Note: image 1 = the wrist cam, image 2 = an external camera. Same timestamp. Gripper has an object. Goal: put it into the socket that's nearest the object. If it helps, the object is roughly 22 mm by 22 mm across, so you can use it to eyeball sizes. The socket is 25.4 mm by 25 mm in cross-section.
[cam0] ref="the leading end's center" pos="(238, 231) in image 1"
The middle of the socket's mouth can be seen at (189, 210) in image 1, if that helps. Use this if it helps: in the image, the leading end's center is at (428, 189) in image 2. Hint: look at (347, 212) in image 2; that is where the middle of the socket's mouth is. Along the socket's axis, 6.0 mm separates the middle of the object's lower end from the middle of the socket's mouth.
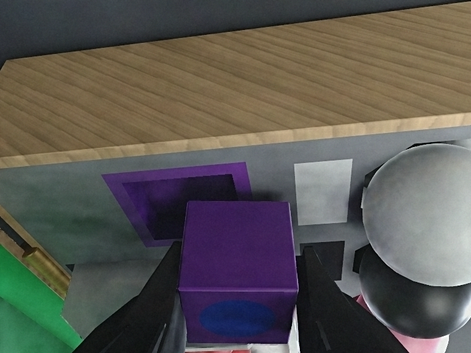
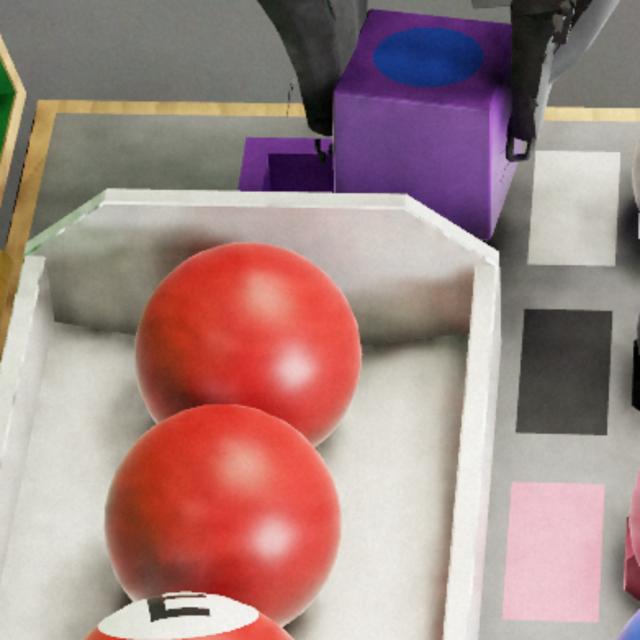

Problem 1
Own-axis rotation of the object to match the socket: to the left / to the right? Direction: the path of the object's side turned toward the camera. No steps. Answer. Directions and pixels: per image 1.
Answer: Left

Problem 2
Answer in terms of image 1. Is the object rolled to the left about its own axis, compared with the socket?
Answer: No

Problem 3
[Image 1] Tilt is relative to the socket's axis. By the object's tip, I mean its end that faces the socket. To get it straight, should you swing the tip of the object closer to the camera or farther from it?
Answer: closer

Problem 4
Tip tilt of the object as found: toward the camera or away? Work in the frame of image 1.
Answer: As found, the tip is tilted 7° away from the camera.

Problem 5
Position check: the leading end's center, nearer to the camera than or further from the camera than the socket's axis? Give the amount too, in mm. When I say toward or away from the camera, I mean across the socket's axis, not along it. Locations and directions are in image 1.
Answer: Nearer, 1.1 mm

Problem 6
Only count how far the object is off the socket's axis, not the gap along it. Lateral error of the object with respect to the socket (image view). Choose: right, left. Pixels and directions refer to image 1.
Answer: Right

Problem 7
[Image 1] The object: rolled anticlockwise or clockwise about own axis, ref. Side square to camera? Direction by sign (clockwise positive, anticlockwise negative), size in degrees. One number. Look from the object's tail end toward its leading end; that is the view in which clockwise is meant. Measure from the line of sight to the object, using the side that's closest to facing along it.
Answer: 0
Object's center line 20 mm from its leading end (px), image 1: (237, 310)
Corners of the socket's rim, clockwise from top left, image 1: (121, 182), (234, 174), (246, 234), (152, 239)
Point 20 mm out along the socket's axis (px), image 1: (181, 287)
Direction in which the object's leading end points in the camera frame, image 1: [0.01, -0.69, 0.72]
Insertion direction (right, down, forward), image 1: [0.02, -0.77, 0.63]
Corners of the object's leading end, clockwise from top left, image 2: (370, 137), (522, 155), (490, 243), (333, 224)
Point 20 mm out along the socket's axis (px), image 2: (340, 104)
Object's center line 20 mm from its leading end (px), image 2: (428, 69)
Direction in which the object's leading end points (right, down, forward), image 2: [0.05, 0.80, 0.59]
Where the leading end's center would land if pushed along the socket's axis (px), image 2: (430, 221)
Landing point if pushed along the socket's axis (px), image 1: (238, 210)

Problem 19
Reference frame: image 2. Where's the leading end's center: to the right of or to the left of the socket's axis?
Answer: Right

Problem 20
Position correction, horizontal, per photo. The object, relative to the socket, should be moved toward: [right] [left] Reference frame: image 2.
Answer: Left
